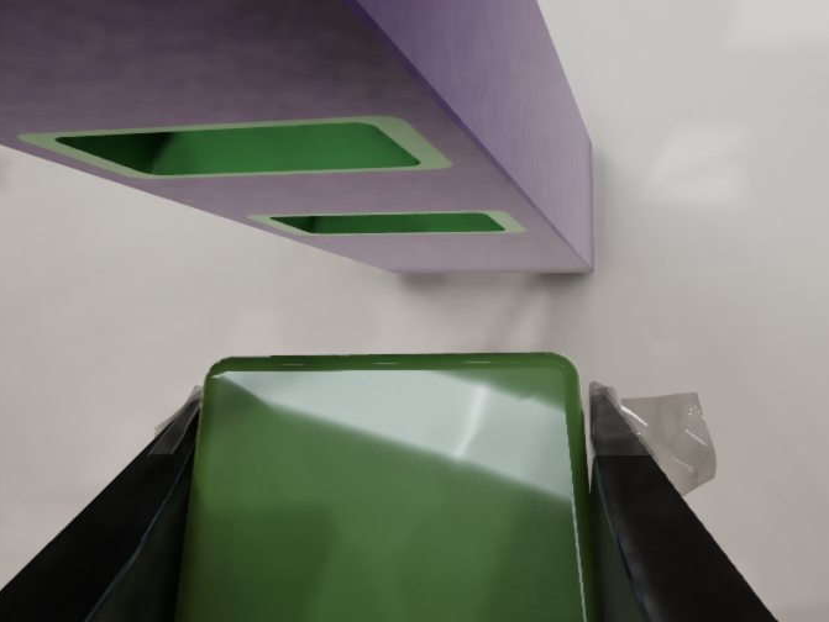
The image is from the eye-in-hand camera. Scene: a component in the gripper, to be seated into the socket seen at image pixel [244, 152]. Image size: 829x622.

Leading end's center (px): (397, 369)
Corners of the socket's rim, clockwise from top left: (45, 137), (369, 121), (425, 166), (151, 175)
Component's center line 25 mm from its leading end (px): (393, 591)
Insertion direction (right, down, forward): [0.02, -0.97, 0.25]
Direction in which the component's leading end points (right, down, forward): [-0.01, -0.89, 0.45]
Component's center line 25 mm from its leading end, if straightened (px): (389, 584)
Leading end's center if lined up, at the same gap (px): (225, 365)
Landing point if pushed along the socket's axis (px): (406, 150)

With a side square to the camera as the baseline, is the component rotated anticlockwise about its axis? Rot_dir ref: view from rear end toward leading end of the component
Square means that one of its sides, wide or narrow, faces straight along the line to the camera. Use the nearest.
Yes

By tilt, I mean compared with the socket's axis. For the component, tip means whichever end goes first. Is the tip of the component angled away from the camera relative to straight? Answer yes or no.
yes

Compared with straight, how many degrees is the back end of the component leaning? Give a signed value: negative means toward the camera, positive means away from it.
-13°

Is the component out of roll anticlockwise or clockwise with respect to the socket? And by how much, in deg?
Clockwise, 14 degrees

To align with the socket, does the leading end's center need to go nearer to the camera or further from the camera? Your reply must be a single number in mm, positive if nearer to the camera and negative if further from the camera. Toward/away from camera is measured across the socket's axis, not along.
-7.1

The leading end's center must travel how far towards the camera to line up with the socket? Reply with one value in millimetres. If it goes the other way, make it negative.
-7.1

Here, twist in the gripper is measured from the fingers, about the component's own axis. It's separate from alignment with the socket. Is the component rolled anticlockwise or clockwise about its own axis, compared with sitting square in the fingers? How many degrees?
Clockwise, 2 degrees
